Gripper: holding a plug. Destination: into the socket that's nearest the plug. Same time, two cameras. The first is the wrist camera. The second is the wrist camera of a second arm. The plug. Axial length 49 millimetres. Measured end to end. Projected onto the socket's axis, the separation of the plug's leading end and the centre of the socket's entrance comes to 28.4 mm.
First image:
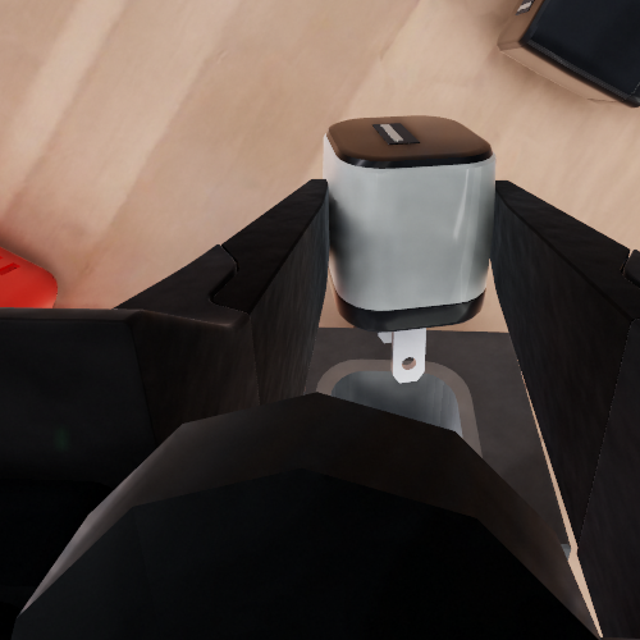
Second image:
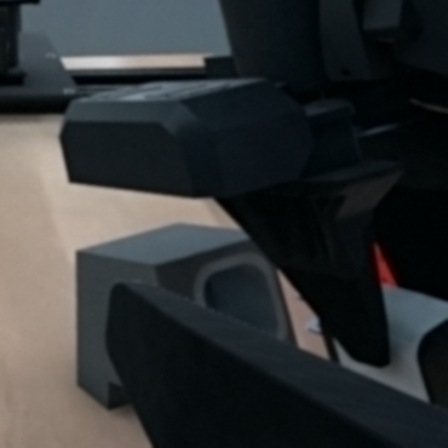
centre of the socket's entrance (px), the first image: (394, 426)
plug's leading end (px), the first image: (399, 358)
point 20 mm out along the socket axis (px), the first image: (396, 366)
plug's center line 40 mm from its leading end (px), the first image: (404, 179)
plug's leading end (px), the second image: (304, 307)
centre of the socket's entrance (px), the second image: (240, 308)
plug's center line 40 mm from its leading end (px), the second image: (426, 352)
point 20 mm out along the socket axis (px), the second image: (287, 318)
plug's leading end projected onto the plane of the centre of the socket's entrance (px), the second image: (237, 294)
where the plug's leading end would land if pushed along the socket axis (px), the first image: (394, 448)

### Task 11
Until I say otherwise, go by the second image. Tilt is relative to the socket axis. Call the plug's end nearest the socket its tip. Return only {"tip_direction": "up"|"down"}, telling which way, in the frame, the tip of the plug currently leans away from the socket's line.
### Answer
{"tip_direction": "up"}

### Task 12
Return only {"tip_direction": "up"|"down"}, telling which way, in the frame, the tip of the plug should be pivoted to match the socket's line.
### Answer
{"tip_direction": "down"}

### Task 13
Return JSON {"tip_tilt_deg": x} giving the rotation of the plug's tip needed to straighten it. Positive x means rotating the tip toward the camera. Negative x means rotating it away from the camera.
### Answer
{"tip_tilt_deg": -4}

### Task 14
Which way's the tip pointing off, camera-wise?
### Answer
Toward the camera.

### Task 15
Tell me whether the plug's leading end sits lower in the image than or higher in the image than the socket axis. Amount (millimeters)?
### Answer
higher, 5 mm

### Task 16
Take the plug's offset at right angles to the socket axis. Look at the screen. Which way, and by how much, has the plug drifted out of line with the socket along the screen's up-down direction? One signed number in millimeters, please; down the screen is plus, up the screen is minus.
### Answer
-5 mm

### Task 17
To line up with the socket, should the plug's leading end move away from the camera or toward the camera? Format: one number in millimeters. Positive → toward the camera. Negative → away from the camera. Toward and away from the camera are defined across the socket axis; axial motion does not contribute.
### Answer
-2

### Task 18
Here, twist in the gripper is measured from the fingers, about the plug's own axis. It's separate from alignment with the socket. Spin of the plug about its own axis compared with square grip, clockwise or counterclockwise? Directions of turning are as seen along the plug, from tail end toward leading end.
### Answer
counterclockwise
